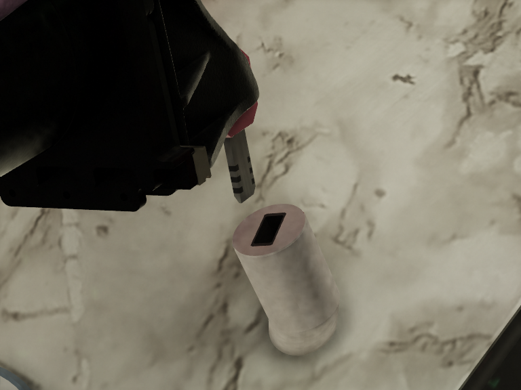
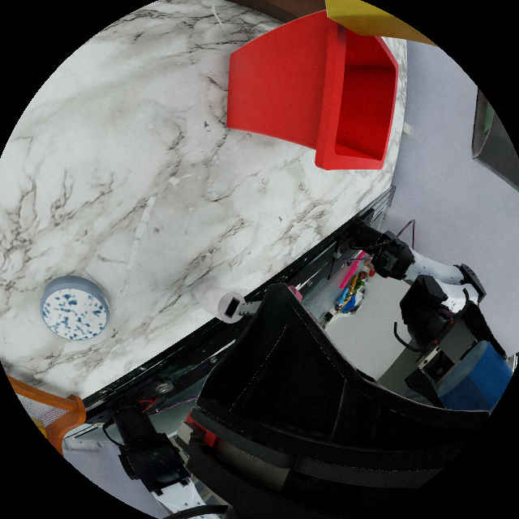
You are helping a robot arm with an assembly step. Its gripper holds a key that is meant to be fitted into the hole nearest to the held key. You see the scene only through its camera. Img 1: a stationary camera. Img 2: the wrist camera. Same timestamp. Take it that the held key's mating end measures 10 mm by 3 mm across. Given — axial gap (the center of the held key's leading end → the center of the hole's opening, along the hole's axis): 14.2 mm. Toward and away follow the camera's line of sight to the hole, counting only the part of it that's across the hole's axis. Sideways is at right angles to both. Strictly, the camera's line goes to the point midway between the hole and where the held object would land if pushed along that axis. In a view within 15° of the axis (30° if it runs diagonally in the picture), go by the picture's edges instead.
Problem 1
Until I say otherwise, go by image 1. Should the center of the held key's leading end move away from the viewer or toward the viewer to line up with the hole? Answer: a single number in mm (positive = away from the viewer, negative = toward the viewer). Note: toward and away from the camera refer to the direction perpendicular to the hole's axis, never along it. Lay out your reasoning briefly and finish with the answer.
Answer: Image 1: leading end at (246, 199), hole at (268, 229)
Image 2: leading end at (238, 309), hole at (232, 307)
Let g be the gap along the axis, d the offset away from image 1's camera, and s the offset to the right in image 1
s ≈ -2.5 mm
In image 1 it looks 12.6 mm out along the axis: 0.81 g + 0.58 d = 12.6
In image 2 it looks -0.4 mm across the axis (down is positive): -0.89 d - 0.46 s = -0.4
Solving: g = 14.3 mm, d = 1.7 mm
Final answer: -1.7

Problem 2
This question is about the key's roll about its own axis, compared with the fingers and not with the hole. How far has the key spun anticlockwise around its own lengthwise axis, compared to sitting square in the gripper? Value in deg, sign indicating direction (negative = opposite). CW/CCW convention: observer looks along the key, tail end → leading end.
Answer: -1

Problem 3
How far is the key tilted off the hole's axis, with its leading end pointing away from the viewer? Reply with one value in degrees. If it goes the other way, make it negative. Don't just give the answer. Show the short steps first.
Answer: If it were straight, the key would be seen about 56° from end-on
It's seen about 70° from end-on
Its tail end leans 70 - 56 = 14° away from the viewer, so its leading end points toward the viewer
Final answer: -14

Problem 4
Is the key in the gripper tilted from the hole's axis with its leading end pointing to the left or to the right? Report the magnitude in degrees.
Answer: Left, 13 degrees

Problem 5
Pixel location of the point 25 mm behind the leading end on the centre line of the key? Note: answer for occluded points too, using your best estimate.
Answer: (233, 130)

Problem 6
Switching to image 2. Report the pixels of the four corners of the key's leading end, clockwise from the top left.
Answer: (239, 304), (241, 305), (237, 315), (235, 314)

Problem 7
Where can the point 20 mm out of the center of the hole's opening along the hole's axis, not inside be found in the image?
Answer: (245, 312)

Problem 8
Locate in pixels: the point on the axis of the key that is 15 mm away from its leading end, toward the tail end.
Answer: (252, 308)

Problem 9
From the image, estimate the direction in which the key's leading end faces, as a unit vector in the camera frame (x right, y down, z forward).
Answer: [-0.75, 0.23, 0.62]

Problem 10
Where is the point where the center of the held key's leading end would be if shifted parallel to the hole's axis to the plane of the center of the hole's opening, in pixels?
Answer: (229, 306)

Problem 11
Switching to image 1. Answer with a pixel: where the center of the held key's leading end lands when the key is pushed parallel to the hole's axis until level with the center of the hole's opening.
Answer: (260, 229)
